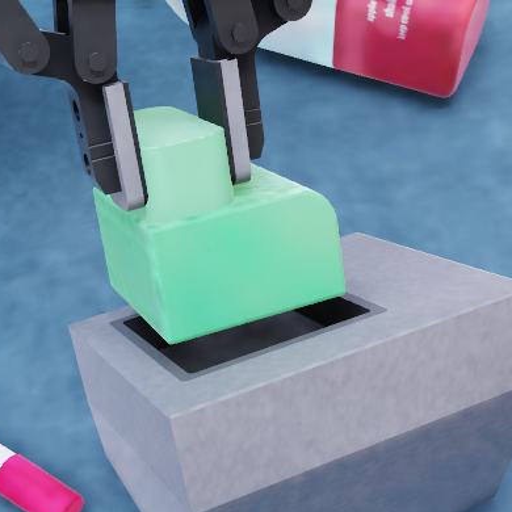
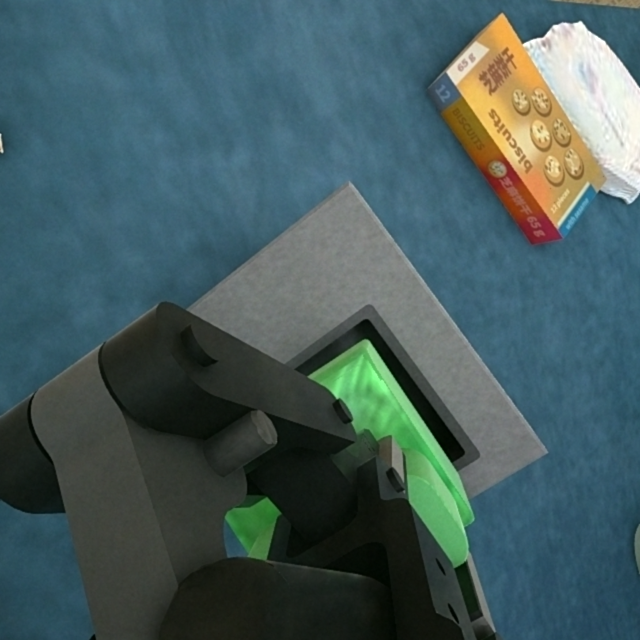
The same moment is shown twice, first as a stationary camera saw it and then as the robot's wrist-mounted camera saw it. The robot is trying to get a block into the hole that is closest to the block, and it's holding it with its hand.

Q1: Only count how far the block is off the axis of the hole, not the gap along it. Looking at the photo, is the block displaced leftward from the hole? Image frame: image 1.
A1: Yes
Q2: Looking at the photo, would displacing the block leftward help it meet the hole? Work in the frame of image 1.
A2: No
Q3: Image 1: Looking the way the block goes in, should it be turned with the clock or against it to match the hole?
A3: Against it
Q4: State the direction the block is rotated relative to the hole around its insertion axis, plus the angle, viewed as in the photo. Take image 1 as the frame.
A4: clockwise, 2°
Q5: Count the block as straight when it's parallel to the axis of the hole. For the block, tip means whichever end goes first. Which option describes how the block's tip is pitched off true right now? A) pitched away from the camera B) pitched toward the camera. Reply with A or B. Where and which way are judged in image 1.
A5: A
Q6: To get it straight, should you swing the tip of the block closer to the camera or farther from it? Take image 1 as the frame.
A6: closer
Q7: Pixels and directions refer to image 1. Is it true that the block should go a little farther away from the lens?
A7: No
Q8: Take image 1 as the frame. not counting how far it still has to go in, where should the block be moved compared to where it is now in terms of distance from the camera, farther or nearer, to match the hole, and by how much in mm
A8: nearer, 2 mm
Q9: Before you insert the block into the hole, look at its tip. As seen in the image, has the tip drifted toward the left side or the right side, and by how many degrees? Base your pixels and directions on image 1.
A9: The left side, 3 degrees
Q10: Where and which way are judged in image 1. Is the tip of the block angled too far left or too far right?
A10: Too far left
